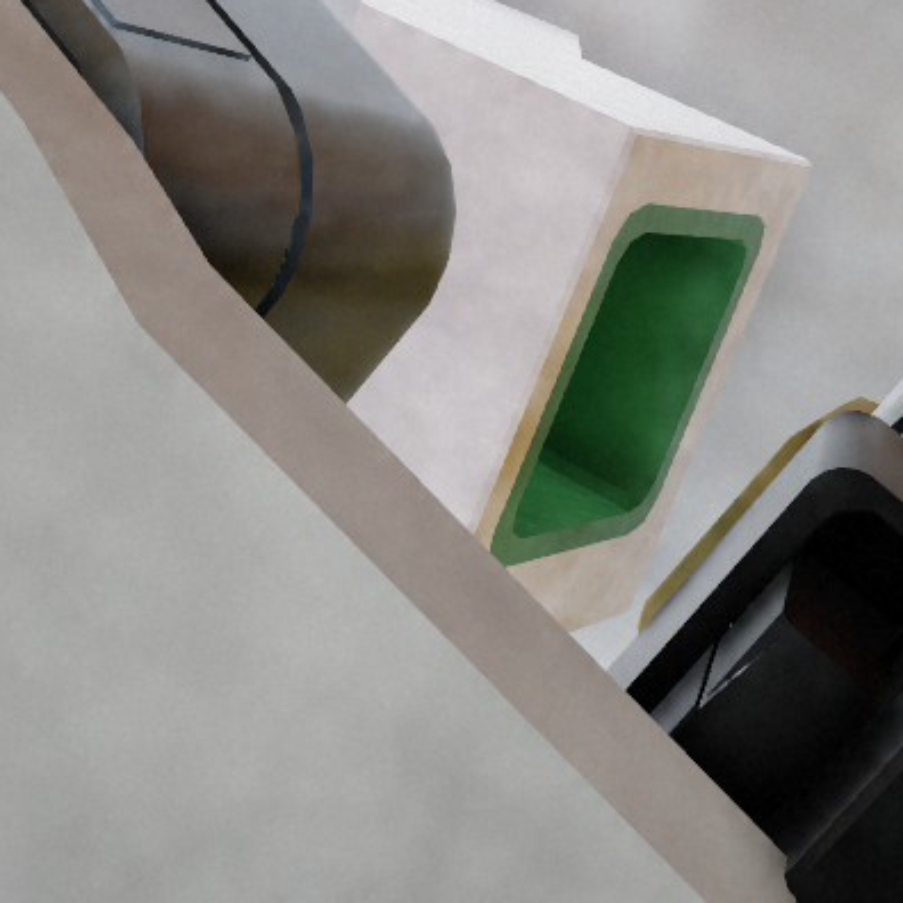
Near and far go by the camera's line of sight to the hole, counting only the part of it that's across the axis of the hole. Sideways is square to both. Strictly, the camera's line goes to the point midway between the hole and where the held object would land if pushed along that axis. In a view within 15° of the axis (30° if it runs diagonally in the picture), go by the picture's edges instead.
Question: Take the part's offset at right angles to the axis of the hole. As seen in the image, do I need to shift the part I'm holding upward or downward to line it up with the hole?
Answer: upward
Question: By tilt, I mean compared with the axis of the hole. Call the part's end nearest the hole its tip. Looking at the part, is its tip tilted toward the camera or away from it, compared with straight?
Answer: toward
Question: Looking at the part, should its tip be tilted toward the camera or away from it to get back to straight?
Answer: away
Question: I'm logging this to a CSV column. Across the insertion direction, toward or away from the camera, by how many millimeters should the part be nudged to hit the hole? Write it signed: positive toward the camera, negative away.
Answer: 9.2
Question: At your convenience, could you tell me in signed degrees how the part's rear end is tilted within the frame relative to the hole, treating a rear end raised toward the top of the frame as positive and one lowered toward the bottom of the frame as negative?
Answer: -16°
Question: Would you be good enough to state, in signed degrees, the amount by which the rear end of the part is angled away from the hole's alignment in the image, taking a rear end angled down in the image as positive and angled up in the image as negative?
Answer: +16°
